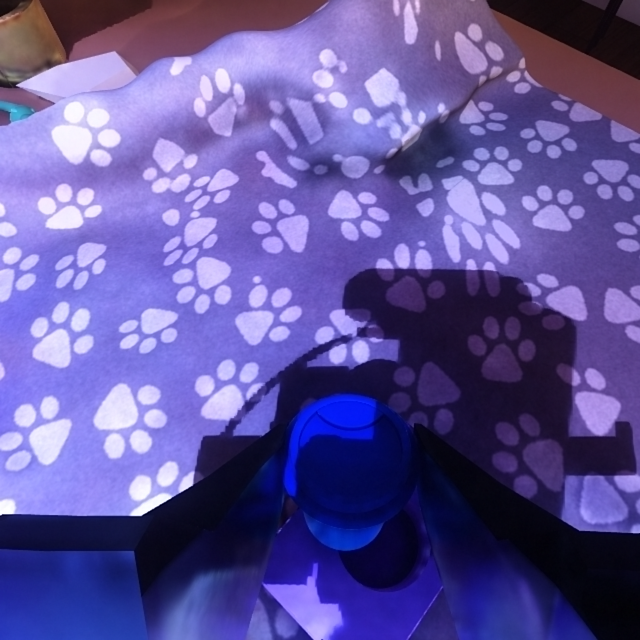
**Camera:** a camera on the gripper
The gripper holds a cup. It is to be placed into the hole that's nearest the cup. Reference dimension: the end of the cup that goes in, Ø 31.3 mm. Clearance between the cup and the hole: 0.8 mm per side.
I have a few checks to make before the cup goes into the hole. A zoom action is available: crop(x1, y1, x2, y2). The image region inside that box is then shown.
crop(270, 370, 540, 640)
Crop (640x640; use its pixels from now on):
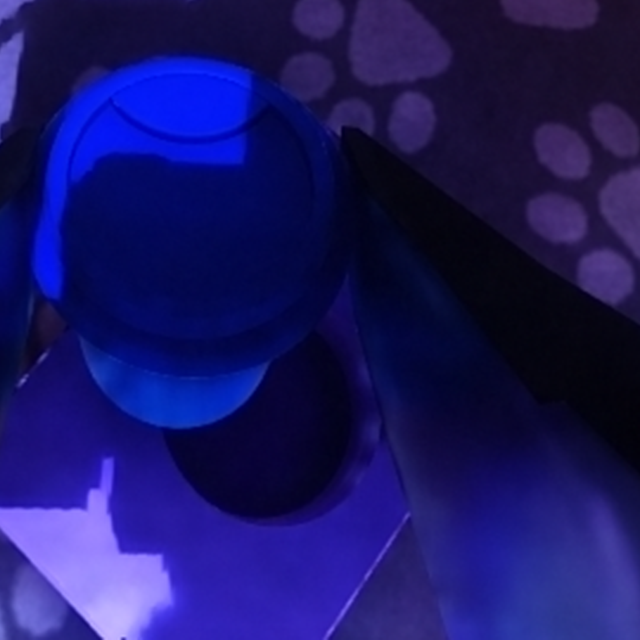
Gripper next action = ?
Tilt the cup's tail end 15° down in the image, pivoting on its leading end. Move the cup 13.6 mm right and 8.2 mm down in the image. Then push it straight in.
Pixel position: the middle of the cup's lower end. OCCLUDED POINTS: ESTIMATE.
(175, 329)
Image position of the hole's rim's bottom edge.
(276, 526)
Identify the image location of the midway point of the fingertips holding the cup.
(186, 162)
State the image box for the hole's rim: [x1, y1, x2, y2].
[157, 280, 381, 526]
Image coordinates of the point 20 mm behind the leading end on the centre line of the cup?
(181, 269)
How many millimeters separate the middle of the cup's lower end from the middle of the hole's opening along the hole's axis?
Hard to tell when looking along the axis: probably 4 to 23 mm. A look from the side would help.
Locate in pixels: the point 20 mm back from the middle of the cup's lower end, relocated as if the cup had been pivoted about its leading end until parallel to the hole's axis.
(179, 312)
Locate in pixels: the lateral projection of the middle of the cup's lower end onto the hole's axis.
(276, 393)
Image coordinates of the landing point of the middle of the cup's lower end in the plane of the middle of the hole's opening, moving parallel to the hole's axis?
(174, 337)
